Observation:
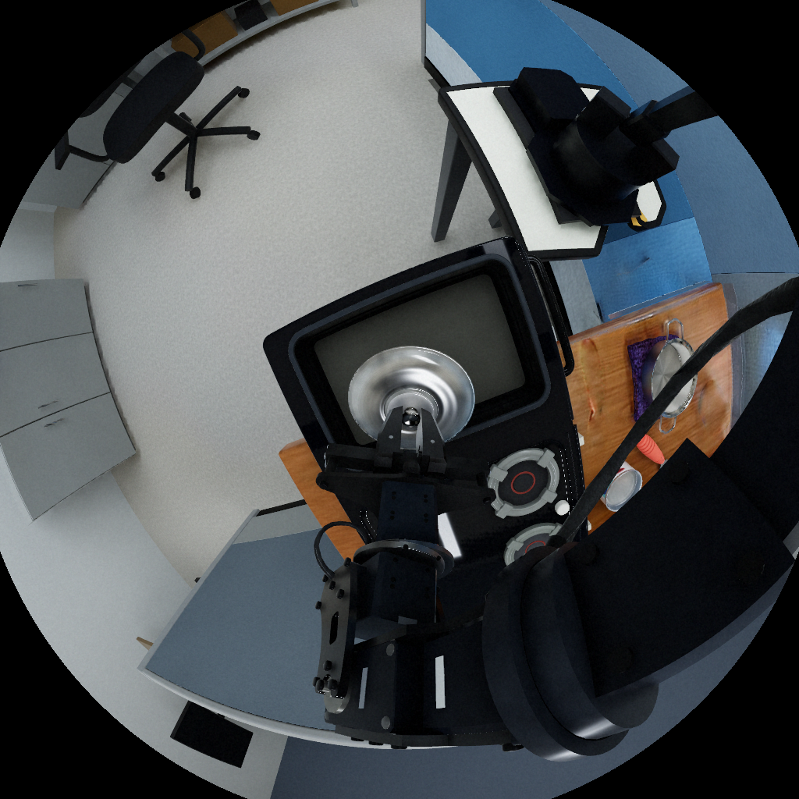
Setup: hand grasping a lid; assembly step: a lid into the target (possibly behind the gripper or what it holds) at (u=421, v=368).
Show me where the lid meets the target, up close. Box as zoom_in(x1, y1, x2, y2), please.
zoom_in(190, 170, 670, 650)
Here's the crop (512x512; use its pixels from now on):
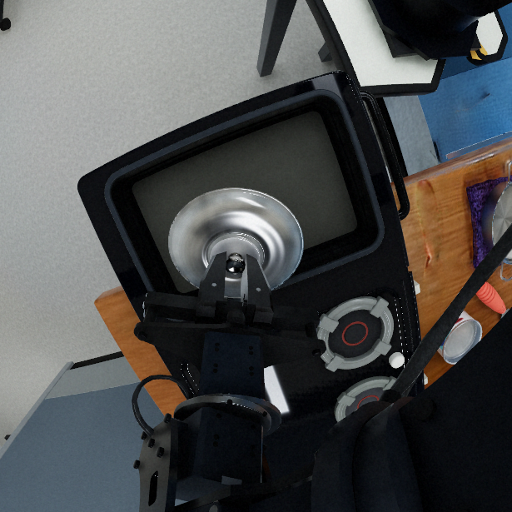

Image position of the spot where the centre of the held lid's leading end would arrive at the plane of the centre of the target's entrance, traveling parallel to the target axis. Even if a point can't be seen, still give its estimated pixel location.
(236, 233)

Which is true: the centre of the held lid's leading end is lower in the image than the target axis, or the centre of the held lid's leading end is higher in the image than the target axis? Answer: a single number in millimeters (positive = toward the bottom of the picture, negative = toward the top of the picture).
19.1

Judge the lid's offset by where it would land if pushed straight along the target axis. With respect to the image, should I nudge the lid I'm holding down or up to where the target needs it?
up

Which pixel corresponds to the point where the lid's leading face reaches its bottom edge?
(235, 297)

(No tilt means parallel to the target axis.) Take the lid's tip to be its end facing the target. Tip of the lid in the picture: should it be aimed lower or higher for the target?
lower

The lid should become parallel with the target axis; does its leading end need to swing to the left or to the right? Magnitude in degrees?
0°

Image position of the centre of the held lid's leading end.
(235, 249)

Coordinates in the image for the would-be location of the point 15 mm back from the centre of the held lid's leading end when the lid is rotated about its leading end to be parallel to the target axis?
(235, 255)

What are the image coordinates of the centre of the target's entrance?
(246, 211)
